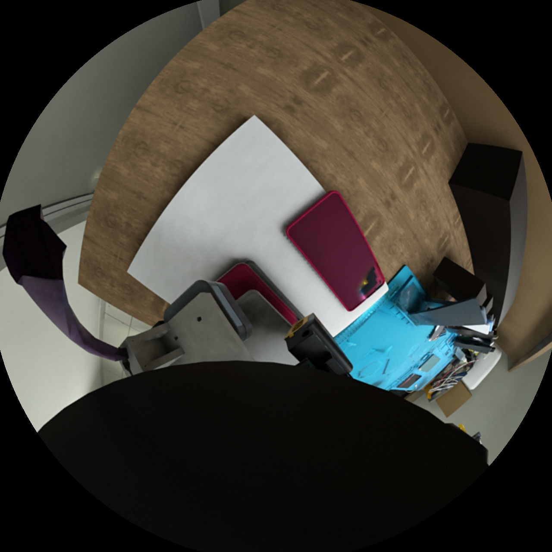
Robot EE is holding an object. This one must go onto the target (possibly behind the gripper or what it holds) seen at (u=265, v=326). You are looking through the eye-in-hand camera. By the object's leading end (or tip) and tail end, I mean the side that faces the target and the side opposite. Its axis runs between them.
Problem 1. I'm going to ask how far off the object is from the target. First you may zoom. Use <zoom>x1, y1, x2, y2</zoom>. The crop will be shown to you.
<zoom>120, 210, 350, 440</zoom>
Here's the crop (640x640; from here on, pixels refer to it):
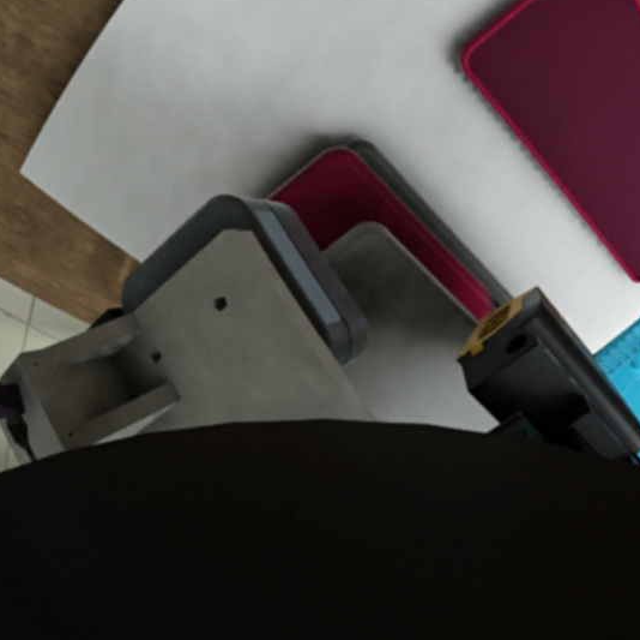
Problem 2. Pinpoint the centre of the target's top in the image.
[405, 325]
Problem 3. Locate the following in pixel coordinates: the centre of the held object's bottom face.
[416, 378]
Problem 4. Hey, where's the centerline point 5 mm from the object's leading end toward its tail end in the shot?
[420, 388]
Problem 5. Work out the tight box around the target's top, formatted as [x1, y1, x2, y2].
[209, 148, 556, 432]
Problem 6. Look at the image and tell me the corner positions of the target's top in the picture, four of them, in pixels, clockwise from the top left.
[209, 259], [344, 148], [556, 366], [445, 432]
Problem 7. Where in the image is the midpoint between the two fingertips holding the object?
[415, 379]
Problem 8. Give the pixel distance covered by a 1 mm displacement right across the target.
2.4
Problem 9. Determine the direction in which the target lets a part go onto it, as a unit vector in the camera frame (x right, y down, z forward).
[-0.18, -0.47, 0.86]
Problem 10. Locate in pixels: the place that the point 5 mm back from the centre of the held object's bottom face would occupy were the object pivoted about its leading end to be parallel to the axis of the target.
[418, 388]
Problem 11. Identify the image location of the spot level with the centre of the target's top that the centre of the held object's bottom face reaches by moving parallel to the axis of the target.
[407, 332]
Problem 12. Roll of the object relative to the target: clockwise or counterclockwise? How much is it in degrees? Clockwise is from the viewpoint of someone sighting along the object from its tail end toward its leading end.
Clockwise, 1.3 degrees
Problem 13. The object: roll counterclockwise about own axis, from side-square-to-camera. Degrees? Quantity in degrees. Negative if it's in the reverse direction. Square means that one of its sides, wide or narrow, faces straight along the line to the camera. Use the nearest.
24.1
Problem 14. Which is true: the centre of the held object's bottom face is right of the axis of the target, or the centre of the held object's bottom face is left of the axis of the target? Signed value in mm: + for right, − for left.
0
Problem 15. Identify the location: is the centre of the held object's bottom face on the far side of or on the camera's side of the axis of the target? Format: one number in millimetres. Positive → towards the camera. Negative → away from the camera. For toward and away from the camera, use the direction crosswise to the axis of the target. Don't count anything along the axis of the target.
-4
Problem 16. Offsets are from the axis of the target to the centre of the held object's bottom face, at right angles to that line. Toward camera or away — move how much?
4 mm toward the camera.
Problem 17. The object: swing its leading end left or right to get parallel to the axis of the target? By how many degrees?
Right, 5.1 degrees
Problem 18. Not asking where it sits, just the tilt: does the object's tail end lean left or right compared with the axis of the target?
Right
